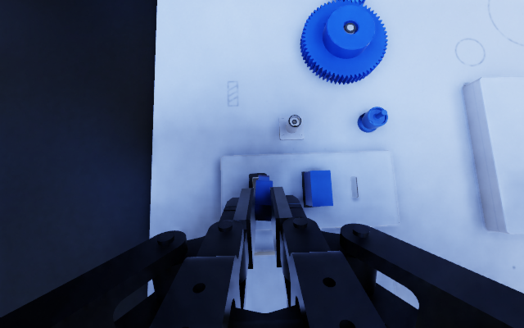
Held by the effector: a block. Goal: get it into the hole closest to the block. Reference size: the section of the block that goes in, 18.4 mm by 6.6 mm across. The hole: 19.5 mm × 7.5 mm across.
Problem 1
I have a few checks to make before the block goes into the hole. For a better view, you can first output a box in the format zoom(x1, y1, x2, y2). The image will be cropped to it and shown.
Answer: zoom(210, 150, 310, 250)
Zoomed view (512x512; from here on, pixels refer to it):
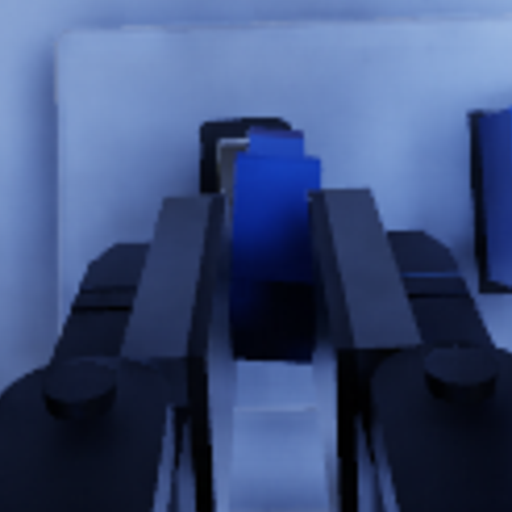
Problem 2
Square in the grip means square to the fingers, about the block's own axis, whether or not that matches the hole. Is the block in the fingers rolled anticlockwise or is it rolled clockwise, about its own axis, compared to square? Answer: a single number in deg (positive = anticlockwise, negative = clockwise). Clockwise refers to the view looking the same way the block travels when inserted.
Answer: -6
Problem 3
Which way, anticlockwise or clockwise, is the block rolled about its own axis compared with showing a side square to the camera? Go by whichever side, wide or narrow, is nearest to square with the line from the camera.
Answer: clockwise
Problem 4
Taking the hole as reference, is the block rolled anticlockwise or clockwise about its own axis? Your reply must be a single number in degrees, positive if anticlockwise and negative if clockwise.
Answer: -6
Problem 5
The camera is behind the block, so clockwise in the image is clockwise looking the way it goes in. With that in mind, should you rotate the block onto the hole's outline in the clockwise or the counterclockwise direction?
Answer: Rotate it in the counterclockwise direction.
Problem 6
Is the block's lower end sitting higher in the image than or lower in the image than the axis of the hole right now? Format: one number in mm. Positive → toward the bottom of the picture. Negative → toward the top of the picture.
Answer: -2
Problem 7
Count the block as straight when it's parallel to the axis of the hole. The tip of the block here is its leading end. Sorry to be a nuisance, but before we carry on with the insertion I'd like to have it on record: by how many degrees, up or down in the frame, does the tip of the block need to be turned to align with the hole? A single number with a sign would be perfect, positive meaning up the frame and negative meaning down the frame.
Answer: -29°
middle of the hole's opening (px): (248,212)
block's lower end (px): (271,196)
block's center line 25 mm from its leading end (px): (272,315)
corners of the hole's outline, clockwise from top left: (217,138), (274,136), (279,288), (221,290)
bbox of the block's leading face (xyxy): [240, 127, 303, 262]
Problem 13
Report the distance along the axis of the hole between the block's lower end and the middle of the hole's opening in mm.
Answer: Can't tell exactly from nearly end-on: roughly 0 to 13 mm. A side view would help.
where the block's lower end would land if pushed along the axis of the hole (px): (270,197)
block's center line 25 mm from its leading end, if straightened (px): (274,193)
